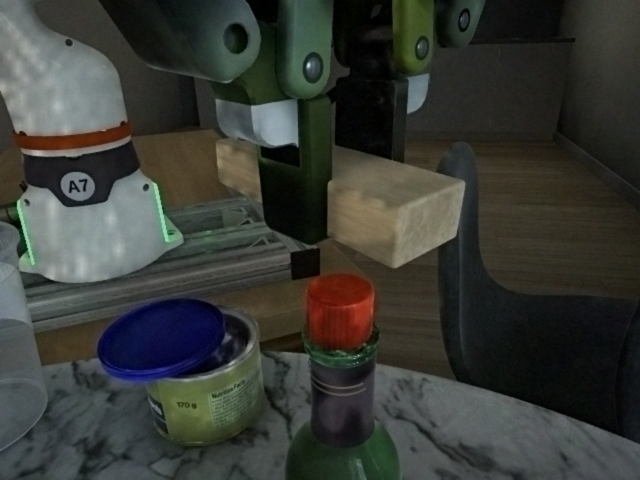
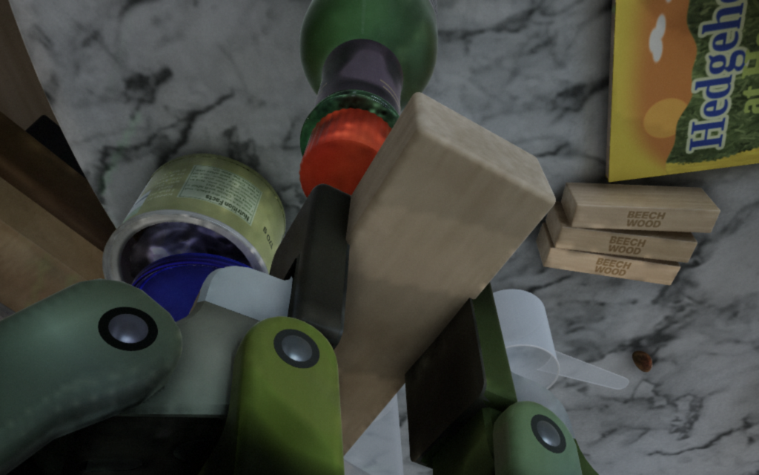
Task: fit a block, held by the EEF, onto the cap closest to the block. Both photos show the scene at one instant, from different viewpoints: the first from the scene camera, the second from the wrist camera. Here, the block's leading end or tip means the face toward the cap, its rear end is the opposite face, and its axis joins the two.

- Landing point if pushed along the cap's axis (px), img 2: (378,193)
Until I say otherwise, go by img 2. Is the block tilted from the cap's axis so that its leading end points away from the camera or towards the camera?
Away
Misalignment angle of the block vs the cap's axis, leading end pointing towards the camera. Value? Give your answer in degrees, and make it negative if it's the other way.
-2
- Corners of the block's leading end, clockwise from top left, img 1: (219,186), (278,170), (457,237), (395,272)
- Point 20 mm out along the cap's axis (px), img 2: (339,232)
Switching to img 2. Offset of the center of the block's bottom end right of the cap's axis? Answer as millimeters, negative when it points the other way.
7.5
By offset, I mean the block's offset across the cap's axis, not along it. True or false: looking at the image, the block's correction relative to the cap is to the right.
False
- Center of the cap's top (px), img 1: (340,288)
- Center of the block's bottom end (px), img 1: (323,209)
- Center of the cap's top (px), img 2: (347,181)
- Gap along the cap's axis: 30.7 mm
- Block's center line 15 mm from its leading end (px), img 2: (371,329)
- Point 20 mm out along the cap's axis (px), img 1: (339,233)
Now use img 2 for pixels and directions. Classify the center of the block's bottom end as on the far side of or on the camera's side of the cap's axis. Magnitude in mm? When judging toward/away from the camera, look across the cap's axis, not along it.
Far side, 2.1 mm
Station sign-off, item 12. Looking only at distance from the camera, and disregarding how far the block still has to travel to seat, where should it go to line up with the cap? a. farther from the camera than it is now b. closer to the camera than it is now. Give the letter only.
b
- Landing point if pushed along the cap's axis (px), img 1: (325,297)
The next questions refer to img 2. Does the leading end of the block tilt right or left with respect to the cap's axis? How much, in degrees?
Left, 2°
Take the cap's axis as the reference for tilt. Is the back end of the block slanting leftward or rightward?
It slants rightward.
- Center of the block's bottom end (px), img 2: (372,276)
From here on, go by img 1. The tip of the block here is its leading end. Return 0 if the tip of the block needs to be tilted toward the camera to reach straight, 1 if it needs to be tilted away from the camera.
0
